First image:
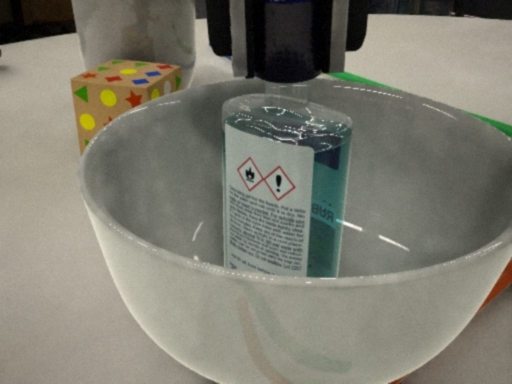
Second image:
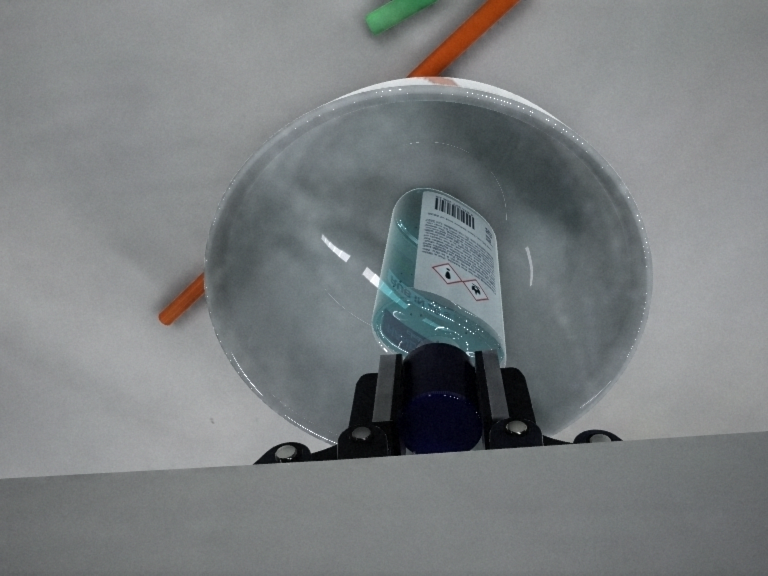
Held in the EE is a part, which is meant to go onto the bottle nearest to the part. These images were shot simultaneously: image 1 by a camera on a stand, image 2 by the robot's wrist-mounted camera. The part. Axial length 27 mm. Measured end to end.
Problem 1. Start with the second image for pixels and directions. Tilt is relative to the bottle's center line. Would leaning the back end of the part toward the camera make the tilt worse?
Yes
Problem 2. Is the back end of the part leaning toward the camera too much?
Yes
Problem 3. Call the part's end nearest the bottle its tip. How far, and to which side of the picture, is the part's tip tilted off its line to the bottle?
3° to the left
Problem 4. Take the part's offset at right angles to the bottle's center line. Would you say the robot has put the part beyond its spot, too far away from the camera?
No
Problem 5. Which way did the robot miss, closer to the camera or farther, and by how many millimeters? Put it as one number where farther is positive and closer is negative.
-2 mm
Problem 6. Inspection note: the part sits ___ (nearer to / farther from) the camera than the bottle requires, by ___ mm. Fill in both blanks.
Nearer to, 2 mm
